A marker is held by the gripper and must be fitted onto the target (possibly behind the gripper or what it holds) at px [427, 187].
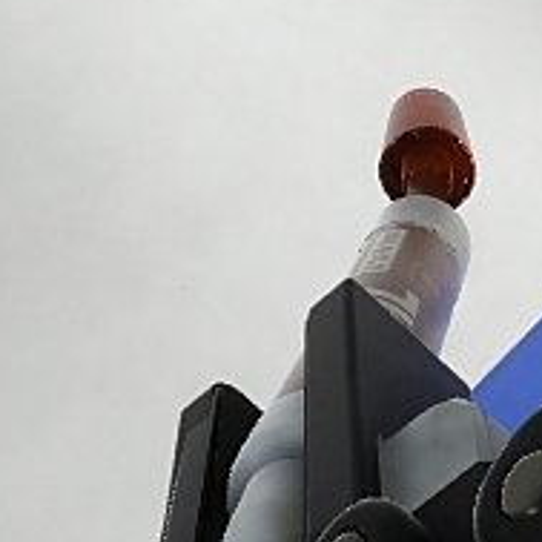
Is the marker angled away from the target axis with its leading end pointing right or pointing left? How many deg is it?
7.8° right

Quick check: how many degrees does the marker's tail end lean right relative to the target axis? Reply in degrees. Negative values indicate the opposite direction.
-7.8

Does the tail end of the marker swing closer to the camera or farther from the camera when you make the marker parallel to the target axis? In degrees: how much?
13.6° farther

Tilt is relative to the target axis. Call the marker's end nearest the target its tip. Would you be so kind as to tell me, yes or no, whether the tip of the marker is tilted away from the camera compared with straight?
Yes

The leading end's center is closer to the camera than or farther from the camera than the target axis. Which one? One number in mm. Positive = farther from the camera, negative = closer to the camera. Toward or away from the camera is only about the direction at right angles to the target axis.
8

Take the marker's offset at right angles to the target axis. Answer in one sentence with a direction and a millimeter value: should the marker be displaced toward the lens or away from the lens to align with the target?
It should be displaced 8 mm toward the lens.
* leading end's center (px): (421, 243)
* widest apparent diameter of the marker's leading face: 103 px
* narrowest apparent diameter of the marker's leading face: 93 px
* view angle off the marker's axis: 19.2°
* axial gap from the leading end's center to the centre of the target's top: 5 mm
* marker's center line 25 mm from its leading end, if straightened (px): (422, 327)
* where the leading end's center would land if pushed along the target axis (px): (421, 228)
